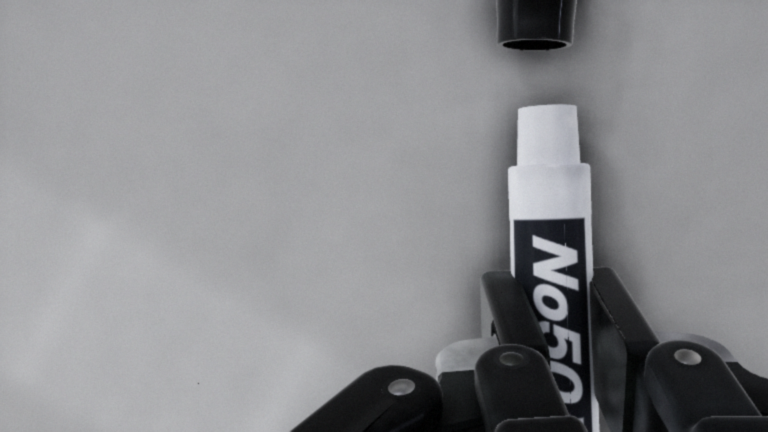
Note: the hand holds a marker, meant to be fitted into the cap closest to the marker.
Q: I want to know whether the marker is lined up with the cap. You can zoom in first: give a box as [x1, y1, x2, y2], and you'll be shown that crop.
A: [370, 0, 730, 360]
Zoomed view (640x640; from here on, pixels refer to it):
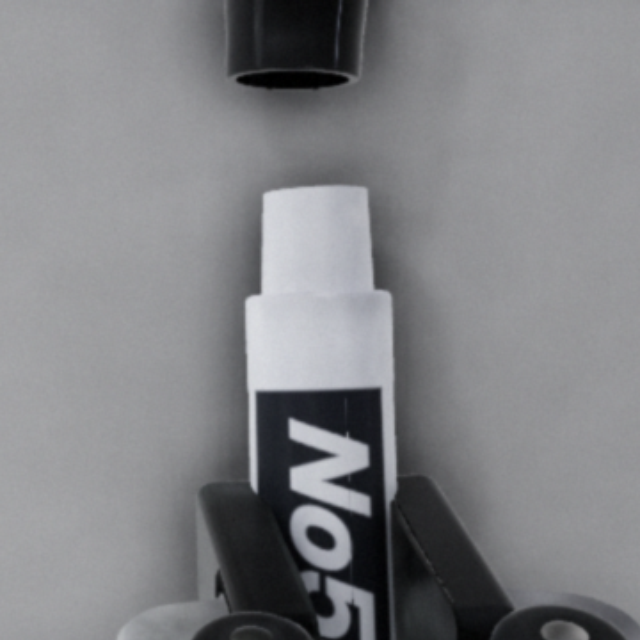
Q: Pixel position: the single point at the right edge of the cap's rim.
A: [349, 80]
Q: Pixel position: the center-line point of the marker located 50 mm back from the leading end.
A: [326, 613]
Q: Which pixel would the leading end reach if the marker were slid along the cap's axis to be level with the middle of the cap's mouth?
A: [319, 80]
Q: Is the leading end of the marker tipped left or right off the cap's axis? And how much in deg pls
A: left, 4°
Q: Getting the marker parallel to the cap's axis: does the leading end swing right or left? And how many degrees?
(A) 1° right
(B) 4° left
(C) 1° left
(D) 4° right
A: D
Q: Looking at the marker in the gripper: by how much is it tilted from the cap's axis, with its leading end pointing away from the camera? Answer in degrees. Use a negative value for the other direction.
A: +1
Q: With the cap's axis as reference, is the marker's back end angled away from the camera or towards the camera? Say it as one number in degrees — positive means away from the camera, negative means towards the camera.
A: -1
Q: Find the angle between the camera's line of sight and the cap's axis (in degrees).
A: 81°
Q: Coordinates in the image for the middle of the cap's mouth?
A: [292, 80]
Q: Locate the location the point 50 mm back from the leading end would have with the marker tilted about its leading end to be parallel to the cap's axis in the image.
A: [297, 610]
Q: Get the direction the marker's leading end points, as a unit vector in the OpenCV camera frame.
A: [-0.03, -1.00, -0.02]
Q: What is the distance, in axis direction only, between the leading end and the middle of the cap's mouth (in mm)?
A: 13.1 mm
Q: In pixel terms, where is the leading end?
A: [314, 192]
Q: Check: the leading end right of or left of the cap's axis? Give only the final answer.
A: right
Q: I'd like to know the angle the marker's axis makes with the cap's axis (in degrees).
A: 4°
